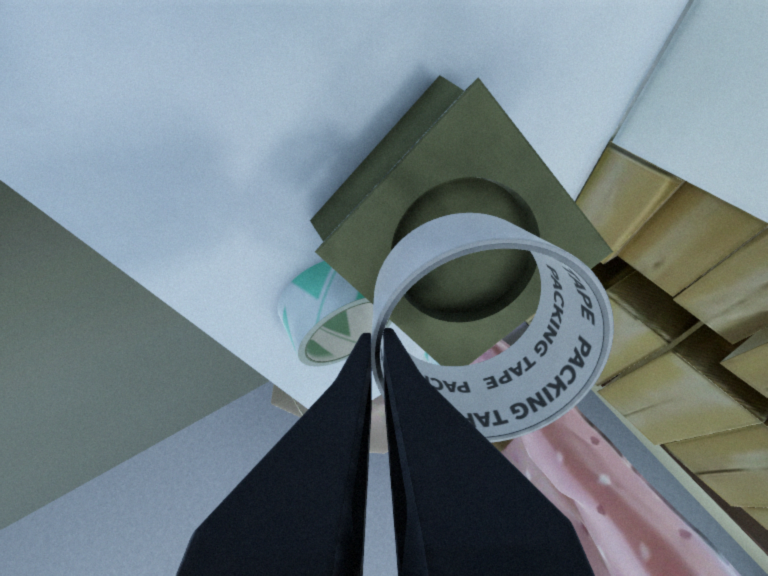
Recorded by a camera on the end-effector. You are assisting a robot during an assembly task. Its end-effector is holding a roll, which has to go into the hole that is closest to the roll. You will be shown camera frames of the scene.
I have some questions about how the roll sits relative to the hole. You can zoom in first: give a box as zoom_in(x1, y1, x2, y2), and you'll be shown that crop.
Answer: zoom_in(270, 90, 580, 400)
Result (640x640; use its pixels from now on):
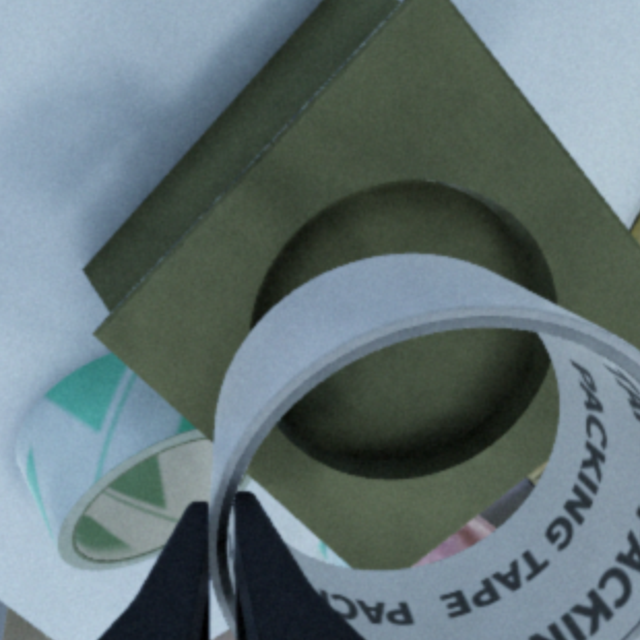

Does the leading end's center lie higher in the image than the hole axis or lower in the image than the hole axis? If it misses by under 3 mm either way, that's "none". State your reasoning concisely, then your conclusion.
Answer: Leading end at [392, 433], hole at [402, 342]
Gap along the axis ≈ 33.6 mm
Pushed straight in, it lands at [365, 387]
Its miss has a component of 46.0 px toward the bottom of the picture
Scale that way ≈ 3.47 px/mm
Offset = 46.0 / 3.47 = 13.3 mm
Answer: lower
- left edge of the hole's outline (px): [249, 342]
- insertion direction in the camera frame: [0.00, -0.35, 0.94]
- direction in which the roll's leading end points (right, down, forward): [0.00, -0.38, 0.92]
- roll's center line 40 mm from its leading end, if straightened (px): [444, 521]
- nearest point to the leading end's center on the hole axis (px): [438, 379]
